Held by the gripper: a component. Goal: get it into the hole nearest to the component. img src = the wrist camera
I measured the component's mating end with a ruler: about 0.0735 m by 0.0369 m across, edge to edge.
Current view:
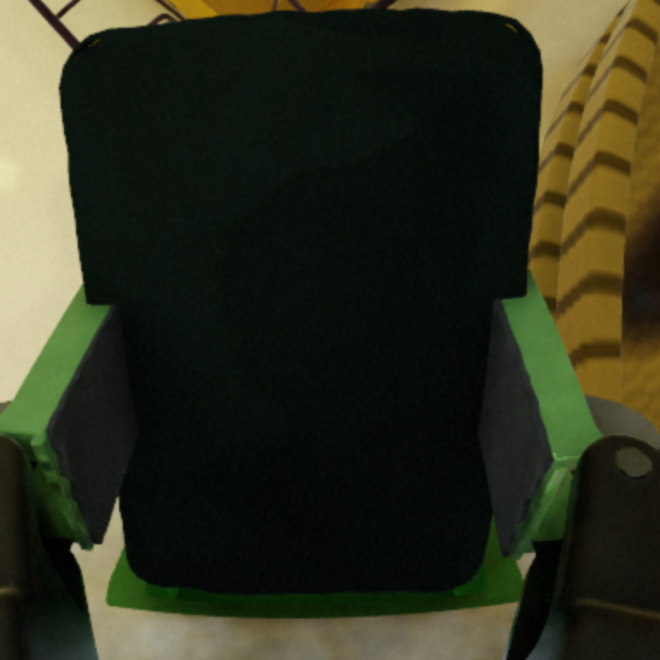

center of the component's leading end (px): (305, 544)
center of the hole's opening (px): (316, 545)
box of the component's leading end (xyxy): [163, 494, 454, 601]
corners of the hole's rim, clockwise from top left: (173, 496), (455, 491), (494, 591), (138, 597)
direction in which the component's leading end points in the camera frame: [0.03, 0.95, 0.30]
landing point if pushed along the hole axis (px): (305, 553)
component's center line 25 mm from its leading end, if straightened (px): (305, 452)

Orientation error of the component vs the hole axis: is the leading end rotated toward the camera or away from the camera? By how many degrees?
2 degrees away

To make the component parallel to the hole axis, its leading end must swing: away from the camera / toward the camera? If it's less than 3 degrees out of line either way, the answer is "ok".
ok

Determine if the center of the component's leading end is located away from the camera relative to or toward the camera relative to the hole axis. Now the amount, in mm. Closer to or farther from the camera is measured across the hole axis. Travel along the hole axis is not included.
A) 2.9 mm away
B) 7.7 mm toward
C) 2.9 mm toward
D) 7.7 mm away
C

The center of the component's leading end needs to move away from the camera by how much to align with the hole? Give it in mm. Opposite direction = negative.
2.9
